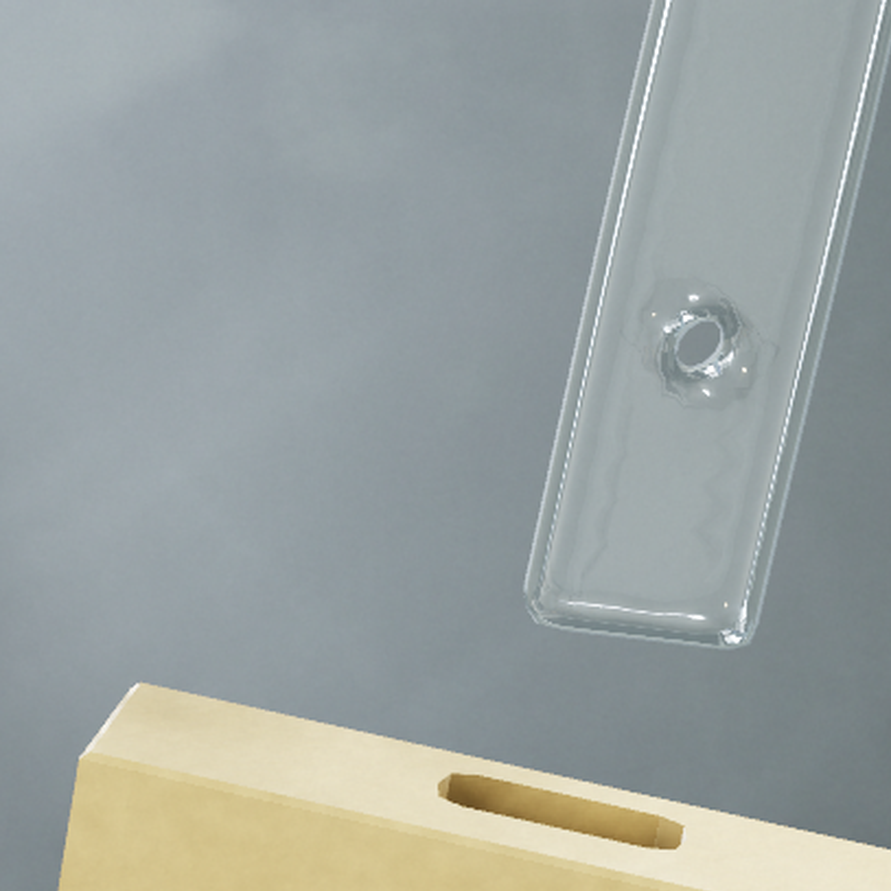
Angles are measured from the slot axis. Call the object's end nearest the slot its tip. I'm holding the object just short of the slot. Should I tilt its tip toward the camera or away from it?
Away from the camera.
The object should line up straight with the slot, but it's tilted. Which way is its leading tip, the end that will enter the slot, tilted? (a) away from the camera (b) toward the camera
b
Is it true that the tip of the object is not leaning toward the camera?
No
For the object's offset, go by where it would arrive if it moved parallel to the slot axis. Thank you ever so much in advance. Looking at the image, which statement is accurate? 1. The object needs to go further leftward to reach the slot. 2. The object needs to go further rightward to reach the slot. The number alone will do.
1
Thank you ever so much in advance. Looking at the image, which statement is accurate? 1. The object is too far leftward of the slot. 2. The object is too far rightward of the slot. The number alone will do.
2
